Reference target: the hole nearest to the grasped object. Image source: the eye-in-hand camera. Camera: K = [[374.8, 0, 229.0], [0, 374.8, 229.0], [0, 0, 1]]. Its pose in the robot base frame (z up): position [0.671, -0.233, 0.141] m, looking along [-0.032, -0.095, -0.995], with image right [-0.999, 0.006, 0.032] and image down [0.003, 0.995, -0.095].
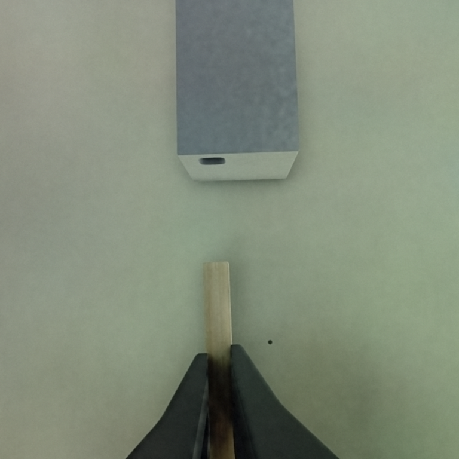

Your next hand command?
Move the grasped object 2.4 mm further from the camera. Then slide it straight in.
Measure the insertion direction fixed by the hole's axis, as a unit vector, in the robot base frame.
[0.02, -1.00, 0.00]
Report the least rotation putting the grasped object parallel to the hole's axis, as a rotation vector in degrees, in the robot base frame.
[0, 0, -1]
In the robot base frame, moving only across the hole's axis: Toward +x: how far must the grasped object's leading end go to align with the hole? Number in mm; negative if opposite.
0.5
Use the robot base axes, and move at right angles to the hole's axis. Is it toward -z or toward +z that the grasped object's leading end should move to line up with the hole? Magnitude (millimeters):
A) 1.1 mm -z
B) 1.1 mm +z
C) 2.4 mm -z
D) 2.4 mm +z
C
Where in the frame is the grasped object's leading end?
[215, 262]
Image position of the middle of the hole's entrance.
[212, 161]
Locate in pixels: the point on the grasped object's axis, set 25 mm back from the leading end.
[218, 349]
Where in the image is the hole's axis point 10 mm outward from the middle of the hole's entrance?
[212, 193]
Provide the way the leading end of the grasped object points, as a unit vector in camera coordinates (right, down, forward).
[-0.04, -0.99, 0.10]
